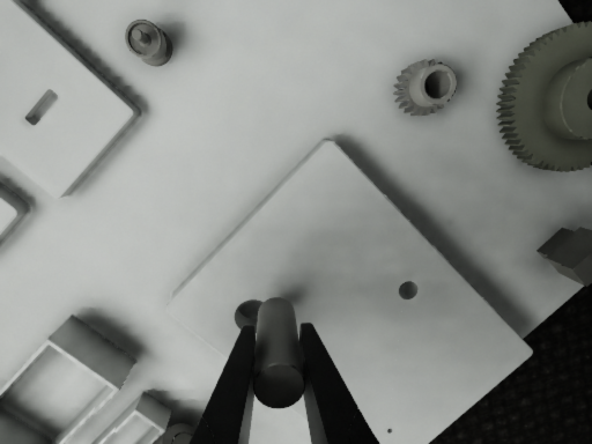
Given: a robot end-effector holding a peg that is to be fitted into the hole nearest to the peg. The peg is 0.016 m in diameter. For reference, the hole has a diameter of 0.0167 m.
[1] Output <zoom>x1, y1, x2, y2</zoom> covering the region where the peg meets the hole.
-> <zoom>220, 220, 410, 410</zoom>
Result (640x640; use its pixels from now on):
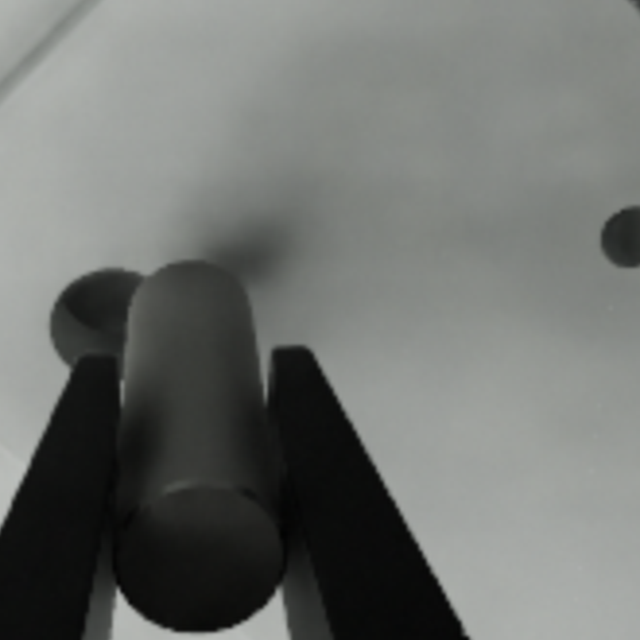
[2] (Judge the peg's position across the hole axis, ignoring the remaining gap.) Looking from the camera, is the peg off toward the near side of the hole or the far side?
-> Near side
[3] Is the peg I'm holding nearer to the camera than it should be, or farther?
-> It's nearer than it should be.
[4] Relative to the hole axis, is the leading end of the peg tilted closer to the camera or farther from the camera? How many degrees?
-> Farther, 2°
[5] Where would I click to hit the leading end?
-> [190, 316]
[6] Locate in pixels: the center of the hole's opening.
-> [112, 326]
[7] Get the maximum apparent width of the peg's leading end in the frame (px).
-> 124 px
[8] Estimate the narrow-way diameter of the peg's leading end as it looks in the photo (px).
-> 114 px
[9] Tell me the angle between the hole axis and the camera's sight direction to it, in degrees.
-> 28°
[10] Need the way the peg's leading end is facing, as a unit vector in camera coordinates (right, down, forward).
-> [-0.07, -0.21, 0.98]
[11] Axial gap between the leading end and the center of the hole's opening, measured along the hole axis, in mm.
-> 8.7 mm
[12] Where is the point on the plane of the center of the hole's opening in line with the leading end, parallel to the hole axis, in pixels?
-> [188, 286]
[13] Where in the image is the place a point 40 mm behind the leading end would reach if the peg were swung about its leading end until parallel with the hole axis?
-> [201, 511]
